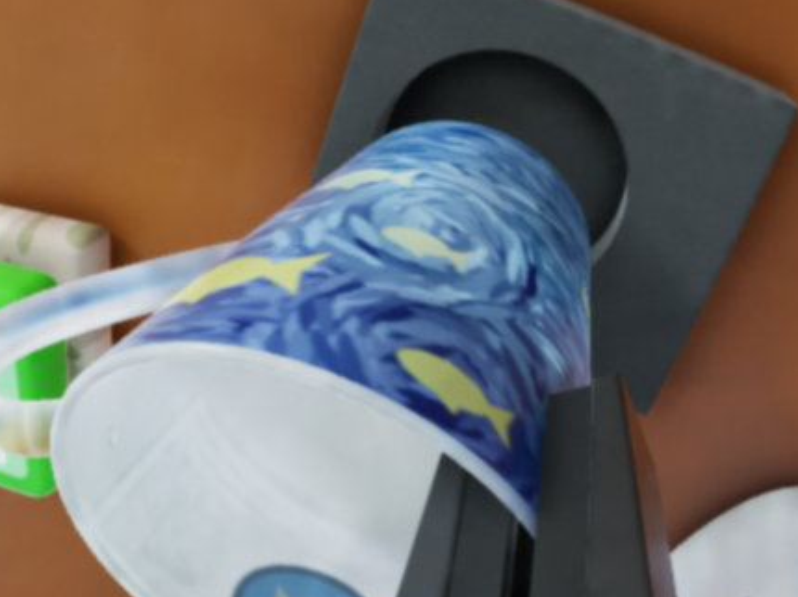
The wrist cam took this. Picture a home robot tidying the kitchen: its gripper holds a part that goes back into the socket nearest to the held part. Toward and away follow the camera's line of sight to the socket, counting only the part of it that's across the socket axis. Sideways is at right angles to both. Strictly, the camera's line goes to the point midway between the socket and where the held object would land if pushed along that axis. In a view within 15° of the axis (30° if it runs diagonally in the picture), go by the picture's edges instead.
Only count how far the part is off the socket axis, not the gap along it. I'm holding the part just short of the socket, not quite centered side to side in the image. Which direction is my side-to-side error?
Leftward.
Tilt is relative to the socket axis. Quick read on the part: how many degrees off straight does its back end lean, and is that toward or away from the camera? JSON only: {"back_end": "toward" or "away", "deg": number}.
{"back_end": "away", "deg": 14}
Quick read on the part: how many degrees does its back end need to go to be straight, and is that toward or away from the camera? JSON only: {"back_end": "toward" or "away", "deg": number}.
{"back_end": "toward", "deg": 14}
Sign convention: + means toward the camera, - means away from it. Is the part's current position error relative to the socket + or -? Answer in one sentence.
The error is -.
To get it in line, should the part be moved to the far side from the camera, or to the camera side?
To the camera side, 10 mm.
